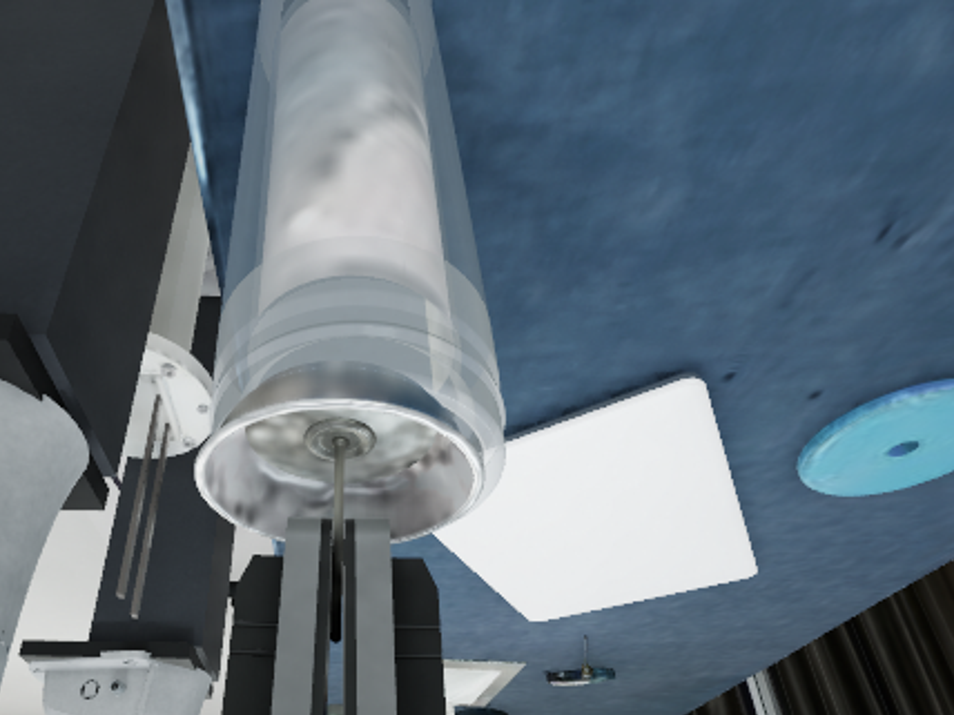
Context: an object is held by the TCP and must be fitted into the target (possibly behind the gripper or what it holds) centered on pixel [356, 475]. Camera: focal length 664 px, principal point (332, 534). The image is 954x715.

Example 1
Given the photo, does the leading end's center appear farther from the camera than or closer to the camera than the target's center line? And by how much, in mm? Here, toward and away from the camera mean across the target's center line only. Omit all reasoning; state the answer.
closer, 25 mm

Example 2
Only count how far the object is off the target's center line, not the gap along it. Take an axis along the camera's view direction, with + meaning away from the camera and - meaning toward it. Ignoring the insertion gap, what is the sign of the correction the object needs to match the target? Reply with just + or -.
+

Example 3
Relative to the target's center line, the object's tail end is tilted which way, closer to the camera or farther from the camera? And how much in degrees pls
farther, 4°

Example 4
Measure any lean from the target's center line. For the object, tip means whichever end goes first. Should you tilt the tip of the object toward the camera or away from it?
away

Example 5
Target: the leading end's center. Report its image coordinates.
(340, 416)

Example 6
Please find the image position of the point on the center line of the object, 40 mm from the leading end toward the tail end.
(335, 636)

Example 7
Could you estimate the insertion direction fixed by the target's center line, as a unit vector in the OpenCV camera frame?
[0.02, -0.87, 0.50]

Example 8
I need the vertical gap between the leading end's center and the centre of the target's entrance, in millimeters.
5 mm

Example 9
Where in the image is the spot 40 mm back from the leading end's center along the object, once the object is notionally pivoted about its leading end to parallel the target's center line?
(337, 630)

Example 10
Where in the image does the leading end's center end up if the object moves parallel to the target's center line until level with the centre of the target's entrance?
(341, 394)

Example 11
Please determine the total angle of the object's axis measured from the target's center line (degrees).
4°

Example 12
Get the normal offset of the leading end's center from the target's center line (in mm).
26 mm
